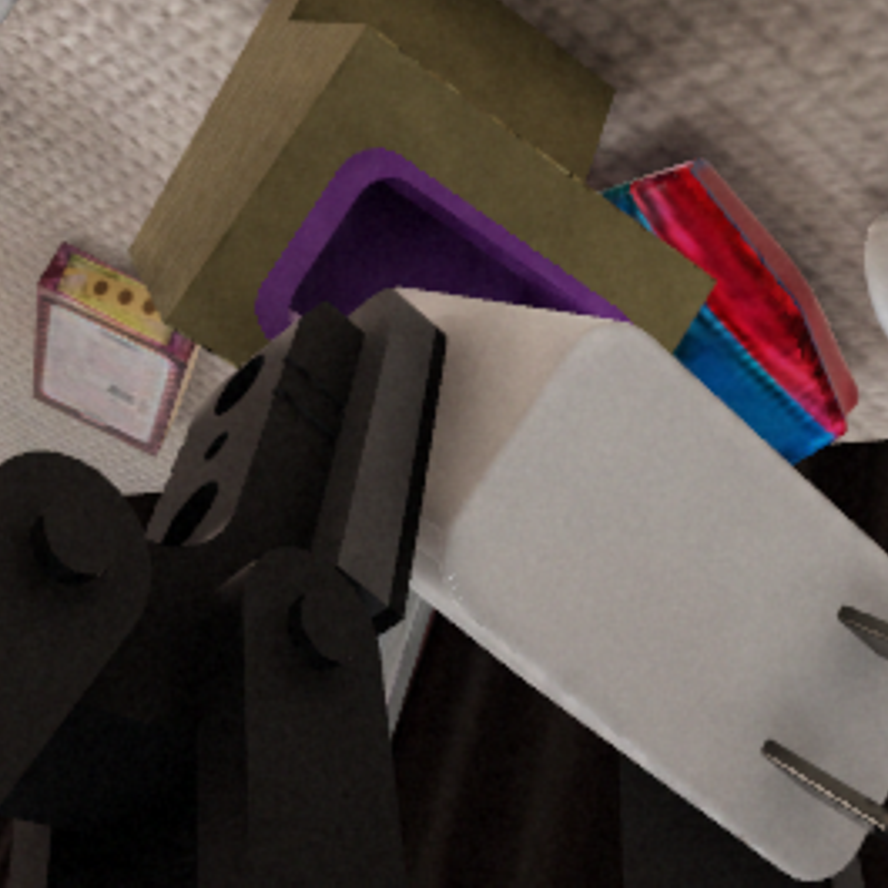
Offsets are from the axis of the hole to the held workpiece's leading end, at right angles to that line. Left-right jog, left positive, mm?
-15.1 mm
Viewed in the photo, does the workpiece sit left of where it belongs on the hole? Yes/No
Yes
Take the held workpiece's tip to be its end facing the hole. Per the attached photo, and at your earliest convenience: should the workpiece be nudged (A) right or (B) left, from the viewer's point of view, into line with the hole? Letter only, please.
A
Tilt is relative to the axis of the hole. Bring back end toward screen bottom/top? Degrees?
Toward screen bottom, 8°
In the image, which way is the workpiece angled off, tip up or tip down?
Tip down
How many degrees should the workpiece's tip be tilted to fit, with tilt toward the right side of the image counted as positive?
5°
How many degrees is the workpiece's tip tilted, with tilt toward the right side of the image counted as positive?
-5°
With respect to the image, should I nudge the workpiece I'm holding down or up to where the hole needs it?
up
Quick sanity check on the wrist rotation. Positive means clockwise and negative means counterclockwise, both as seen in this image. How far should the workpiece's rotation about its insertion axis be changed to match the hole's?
-7°
